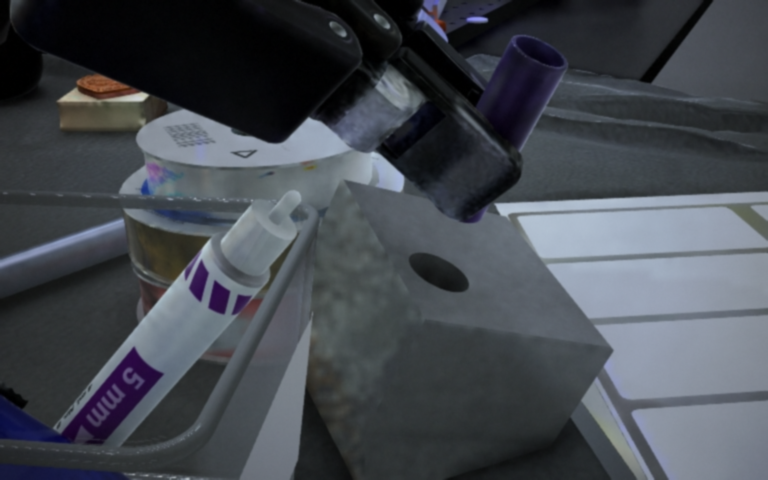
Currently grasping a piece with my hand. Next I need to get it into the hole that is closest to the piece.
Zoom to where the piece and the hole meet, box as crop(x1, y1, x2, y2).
crop(260, 0, 610, 350)
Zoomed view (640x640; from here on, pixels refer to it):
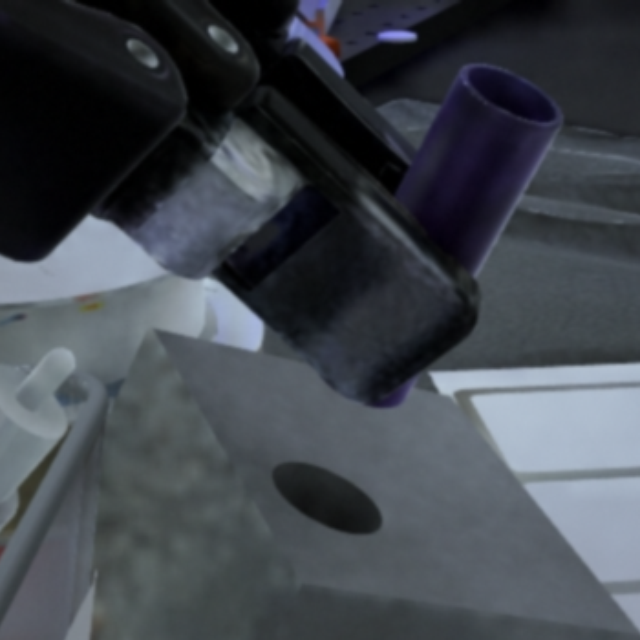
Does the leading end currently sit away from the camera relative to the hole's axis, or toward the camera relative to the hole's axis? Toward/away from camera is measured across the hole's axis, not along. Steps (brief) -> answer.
Leading end at (359, 374), hole at (327, 497)
Gap along the axis ≈ 18.1 mm
Pushed straight in, it lands at (303, 480)
Its miss has a component of 3.7 px away from the camera
Scale that way ≈ 2.99 px/mm
Offset = 3.7 / 2.99 = 1.2 mm
Final answer: away
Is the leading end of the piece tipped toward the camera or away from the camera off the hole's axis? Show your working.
If it were straight, the piece would be seen about 69° from end-on
It's seen about 59° from end-on
Its rear end leans 69 - 59 = 10° toward the camera, so its leading end points away from the camera
Final answer: away
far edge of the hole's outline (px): (338, 475)
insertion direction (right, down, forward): [-0.40, 0.82, 0.42]
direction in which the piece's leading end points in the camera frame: [-0.37, 0.73, 0.57]
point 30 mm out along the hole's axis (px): (423, 317)
